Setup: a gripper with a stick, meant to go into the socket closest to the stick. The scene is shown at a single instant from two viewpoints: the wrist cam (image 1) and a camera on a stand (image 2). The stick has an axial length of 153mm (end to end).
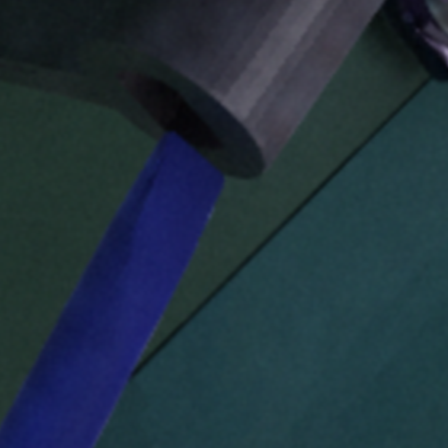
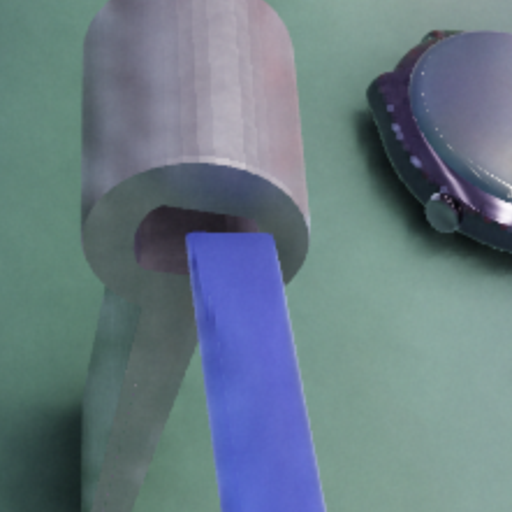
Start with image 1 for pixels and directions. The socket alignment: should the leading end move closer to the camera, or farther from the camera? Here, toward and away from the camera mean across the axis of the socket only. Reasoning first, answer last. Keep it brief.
Image 1: leading end at [197, 153], socket at [169, 110]
Image 2: leading end at [229, 235], socket at [197, 244]
Let g be the gap along the axis, d the offset away from image 1's camera, and s the offset to the right in image 1
s ≈ 4.6 mm
In image 1 it looks 1.9 mm out along the axis: 0.95 g + 0.31 d = 1.9
In image 2 it looks 3.1 mm across the axis (right is positive): 0.41 d + 0.91 s = 3.1
Solving: g = 2.9 mm, d = -2.6 mm
Answer: farther
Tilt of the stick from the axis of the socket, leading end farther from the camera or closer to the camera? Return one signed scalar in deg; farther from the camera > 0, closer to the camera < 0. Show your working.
If it were straight, the stick would be seen about 73° from end-on
It's seen about 67° from end-on
Its tail end leans 73 - 67 = 6° closer to the camera, so its leading end points farther from the camera
Answer: +6
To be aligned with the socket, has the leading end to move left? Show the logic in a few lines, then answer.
Leading end at [197, 153], socket at [169, 110]
Gap along the axis ≈ 2.9 mm
Pushed straight in, it lands at [213, 130]
Its miss has a component of 47.0 px right
Scale that way ≈ 10.27 px/mm
Offset = 47.0 / 10.27 = 4.6 mm
Answer: yes
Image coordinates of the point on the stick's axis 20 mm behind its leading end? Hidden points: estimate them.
[103, 330]
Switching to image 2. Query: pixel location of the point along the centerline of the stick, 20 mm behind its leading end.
[253, 387]
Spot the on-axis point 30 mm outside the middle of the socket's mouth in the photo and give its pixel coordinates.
[208, 505]
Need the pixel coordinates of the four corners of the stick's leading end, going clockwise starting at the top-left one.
[185, 229], [273, 230], [272, 240], [184, 239]
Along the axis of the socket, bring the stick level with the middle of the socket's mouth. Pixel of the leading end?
[227, 212]
